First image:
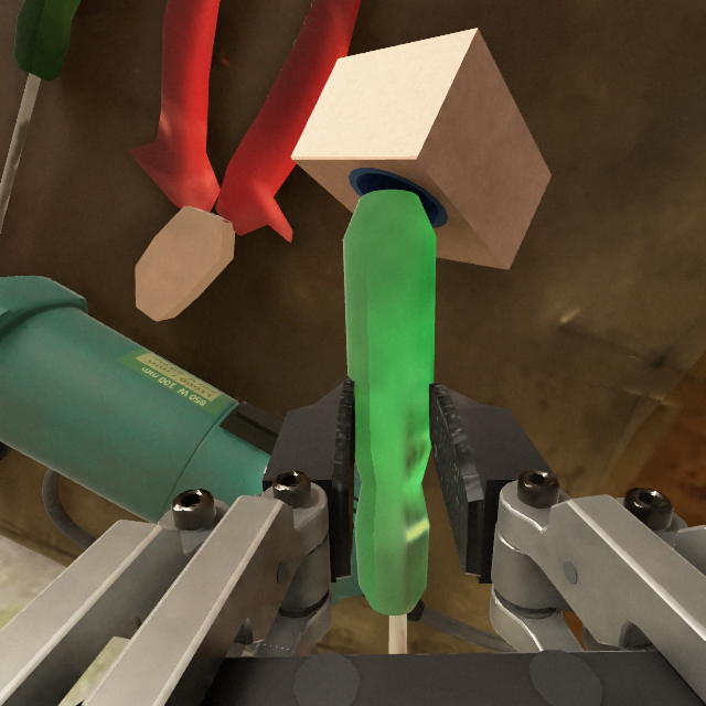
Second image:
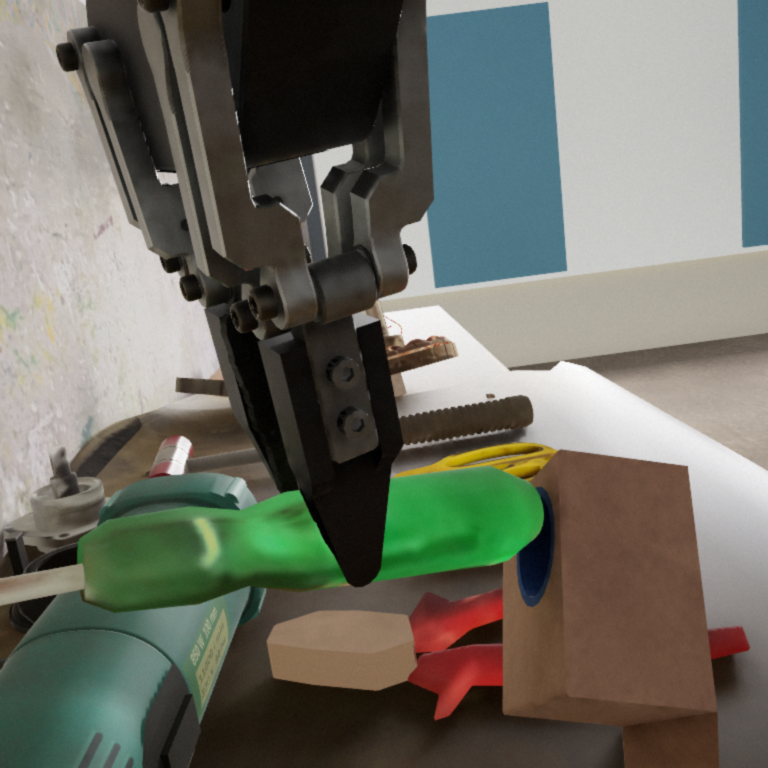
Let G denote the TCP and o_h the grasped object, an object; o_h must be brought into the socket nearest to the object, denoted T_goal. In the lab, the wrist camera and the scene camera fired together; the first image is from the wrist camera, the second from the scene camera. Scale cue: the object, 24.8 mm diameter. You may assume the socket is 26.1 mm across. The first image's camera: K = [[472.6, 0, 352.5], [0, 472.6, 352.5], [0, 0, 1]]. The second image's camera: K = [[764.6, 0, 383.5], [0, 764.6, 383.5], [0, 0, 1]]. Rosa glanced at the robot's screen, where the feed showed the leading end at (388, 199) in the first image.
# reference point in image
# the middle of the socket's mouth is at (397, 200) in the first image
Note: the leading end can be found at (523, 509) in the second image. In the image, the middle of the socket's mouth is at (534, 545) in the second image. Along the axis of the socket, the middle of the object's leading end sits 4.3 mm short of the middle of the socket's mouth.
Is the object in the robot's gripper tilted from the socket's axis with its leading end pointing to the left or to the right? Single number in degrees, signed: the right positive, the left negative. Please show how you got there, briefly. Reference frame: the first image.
Leading end at (388, 199)
50 mm back along its center line: (390, 384)
If it were straight, that would be at (310, 367)
The difference has a component of 80.0 px to the right
At about 3.73 px/mm, that's 80.0 / 3.73 = 21.4 mm
Its back end leans asin(21.4 / 50) = 25° that way, so its leading end points to the left
So: -25

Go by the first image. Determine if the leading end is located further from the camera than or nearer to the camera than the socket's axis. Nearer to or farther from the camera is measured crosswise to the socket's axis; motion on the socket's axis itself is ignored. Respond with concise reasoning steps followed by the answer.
The first image: leading end at (388, 199), socket at (397, 200)
The second image: leading end at (523, 509), socket at (534, 545)
Let g be the gap along the axis, d the offset away from the first image's camera, and s the offset to the right in the first image
s ≈ -2.3 mm
In the first image it looks 0.8 mm out along the axis: 0.93 g + 0.36 d = 0.8
In the second image it looks -8.9 mm across the axis (down is positive): 0.88 d + 0.48 s = -8.9
Solving: g = 4.3 mm, d = -8.9 mm
So: Nearer

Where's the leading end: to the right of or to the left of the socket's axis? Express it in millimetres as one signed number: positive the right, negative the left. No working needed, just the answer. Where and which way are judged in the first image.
-2.3

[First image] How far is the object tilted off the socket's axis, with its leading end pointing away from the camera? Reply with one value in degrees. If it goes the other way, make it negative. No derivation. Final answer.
-1
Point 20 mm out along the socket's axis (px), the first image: (368, 262)
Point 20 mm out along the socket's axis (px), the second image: (460, 536)
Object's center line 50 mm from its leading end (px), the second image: (353, 534)
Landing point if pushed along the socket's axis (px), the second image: (539, 511)
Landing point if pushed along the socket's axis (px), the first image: (395, 185)

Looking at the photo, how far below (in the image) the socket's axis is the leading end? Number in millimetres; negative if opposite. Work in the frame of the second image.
-9.0

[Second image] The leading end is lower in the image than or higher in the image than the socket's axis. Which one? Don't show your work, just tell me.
Higher
